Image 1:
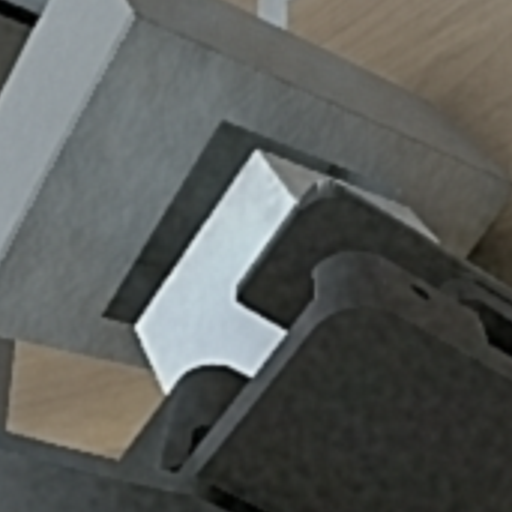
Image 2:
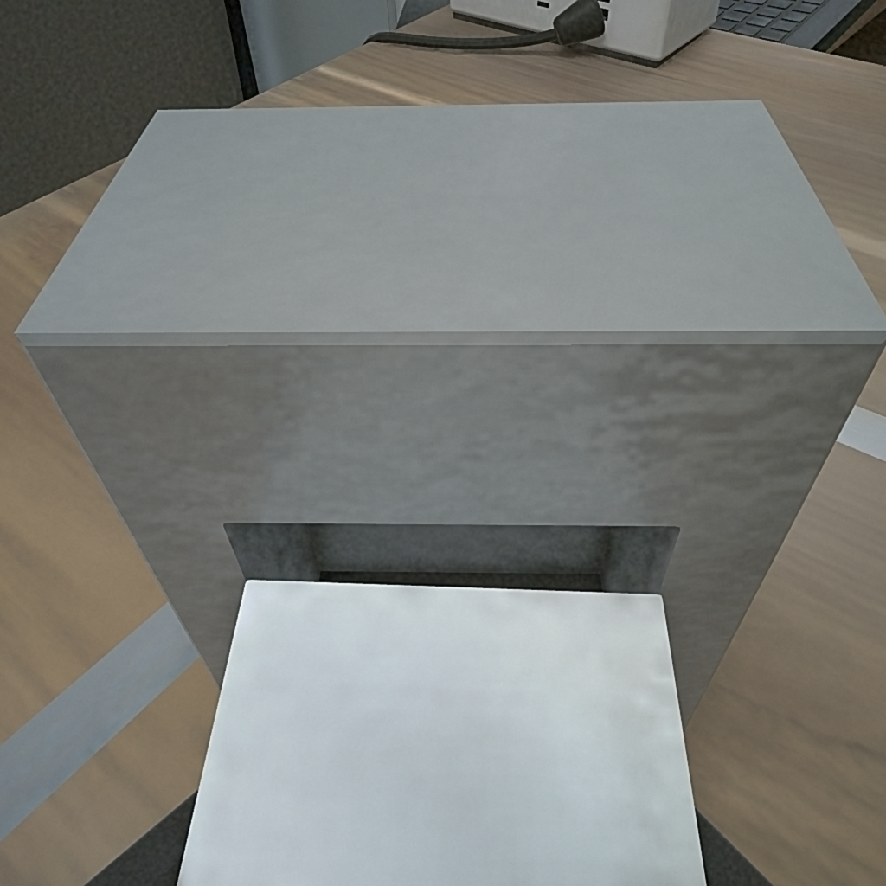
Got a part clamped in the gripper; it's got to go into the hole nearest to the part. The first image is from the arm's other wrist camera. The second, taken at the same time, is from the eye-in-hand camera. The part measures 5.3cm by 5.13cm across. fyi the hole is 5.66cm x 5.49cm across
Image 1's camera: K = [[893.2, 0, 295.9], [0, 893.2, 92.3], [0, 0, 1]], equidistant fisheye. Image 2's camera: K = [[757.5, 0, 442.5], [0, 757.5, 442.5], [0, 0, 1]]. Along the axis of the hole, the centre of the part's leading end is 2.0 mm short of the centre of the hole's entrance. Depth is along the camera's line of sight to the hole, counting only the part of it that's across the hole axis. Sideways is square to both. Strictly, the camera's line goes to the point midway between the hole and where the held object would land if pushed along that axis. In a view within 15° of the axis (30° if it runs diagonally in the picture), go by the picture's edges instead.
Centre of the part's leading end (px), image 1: (275, 265)
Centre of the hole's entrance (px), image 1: (255, 253)
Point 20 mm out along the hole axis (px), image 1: (287, 307)
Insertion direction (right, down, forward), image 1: [-0.39, -0.46, 0.80]
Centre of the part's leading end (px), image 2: (451, 662)
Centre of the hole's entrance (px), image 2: (453, 633)
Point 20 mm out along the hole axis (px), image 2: (449, 770)
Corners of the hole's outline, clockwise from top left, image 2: (221, 522), (681, 526), (618, 712), (297, 706)
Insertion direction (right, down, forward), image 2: [0.03, -0.74, 0.67]
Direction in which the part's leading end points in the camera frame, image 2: [0.04, -0.78, 0.62]
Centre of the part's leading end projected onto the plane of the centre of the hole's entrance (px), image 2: (451, 650)
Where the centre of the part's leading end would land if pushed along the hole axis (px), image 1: (272, 260)
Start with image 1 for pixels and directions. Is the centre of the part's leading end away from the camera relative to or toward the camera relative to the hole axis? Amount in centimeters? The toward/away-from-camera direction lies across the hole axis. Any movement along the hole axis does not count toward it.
Away, 0.5 cm
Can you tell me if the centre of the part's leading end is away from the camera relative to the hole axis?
Yes
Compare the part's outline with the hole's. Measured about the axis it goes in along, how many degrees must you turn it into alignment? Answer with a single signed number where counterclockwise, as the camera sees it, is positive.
+2 degrees
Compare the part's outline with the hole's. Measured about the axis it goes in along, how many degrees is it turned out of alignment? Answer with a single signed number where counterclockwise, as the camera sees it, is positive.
-2 degrees
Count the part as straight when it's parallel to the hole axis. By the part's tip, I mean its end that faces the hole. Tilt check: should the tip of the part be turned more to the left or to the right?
right
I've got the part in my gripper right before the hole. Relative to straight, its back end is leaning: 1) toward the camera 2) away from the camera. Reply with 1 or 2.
2
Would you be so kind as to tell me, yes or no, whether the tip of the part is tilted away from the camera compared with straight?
No
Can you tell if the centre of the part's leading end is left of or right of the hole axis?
Right
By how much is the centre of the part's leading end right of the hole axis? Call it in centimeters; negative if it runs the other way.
0.3
